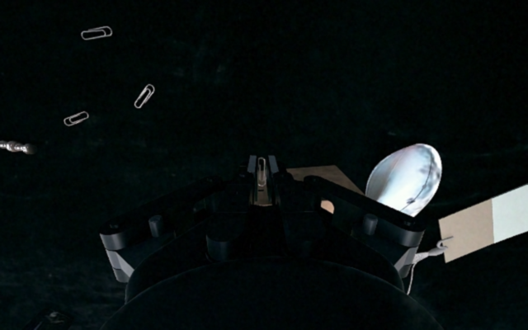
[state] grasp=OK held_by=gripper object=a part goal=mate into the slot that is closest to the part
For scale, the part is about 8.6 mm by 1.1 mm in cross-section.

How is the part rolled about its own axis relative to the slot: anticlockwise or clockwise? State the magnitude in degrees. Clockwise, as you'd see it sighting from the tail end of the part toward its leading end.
Unclear from this view: somewhere between 29.0° clockwise and 20.0° anticlockwise. I'd look again from closer, or from another side.
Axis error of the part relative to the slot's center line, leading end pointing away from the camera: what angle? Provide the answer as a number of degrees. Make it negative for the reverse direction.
11.7
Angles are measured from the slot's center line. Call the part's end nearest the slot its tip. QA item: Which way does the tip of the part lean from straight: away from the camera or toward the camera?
The tip leans 11.7° away from the camera.
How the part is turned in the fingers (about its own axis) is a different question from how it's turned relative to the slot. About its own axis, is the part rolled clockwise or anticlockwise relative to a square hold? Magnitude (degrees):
Can't tell exactly from this view: somewhere between 52.0° clockwise and 3.0° clockwise. A closer look or another angle would help.
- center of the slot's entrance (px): (257, 190)
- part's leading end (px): (261, 186)
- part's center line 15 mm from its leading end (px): (261, 172)
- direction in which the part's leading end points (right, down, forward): [-0.04, 0.85, 0.52]
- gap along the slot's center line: 4.8 mm
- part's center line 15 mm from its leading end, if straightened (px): (259, 170)
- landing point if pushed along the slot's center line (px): (261, 190)
